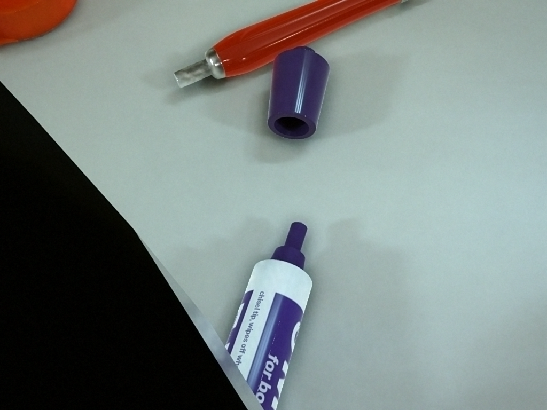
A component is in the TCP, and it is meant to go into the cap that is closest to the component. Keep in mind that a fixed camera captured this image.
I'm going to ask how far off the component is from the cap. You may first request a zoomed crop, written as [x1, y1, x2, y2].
[170, 20, 490, 340]
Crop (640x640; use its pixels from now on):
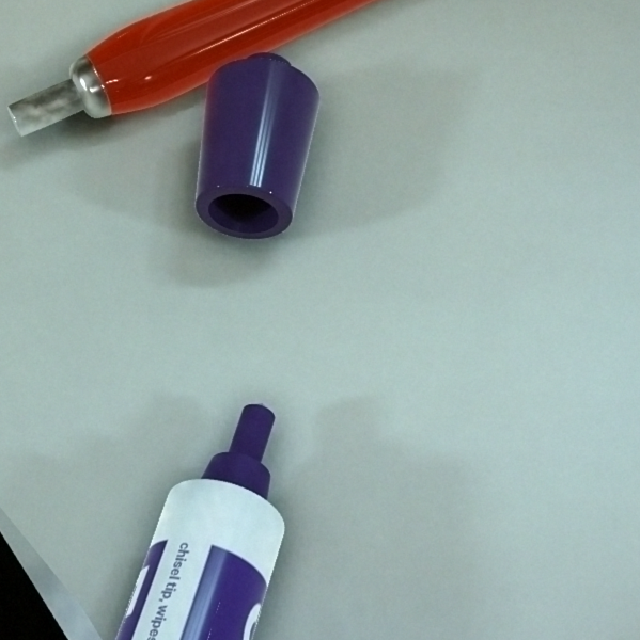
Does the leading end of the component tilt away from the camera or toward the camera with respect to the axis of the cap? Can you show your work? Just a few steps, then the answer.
If it were straight, the component would be seen about 66° from end-on
It's seen about 57° from end-on
Its tail end leans 66 - 57 = 9° toward the camera, so its leading end points away from the camera
Answer: Away
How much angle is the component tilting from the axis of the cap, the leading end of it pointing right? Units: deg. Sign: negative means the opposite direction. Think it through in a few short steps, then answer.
Leading end at (262, 403)
30 mm back along its center line: (204, 580)
If it were straight, that would be at (232, 599)
The difference has a component of 31.7 px left
At about 7.34 px/mm, that's 31.7 / 7.34 = 4.3 mm
Its tail end leans asin(4.3 / 30) = 8° that way, so its leading end points right
Answer: 8
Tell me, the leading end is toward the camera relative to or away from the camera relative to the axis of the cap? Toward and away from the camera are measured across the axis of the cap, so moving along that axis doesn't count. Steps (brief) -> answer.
Leading end at (262, 403), cap at (243, 213)
Gap along the axis ≈ 31.4 mm
Pushed straight in, it lands at (289, 224)
Its miss has a component of 3.4 px away from the camera
Scale that way ≈ 3.39 px/mm
Offset = 3.4 / 3.39 = 1.0 mm
Answer: Away
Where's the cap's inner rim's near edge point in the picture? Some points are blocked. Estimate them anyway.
(245, 194)
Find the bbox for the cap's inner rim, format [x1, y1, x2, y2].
[208, 193, 278, 233]
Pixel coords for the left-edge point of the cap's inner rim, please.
(208, 208)
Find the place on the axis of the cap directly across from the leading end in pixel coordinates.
(213, 392)
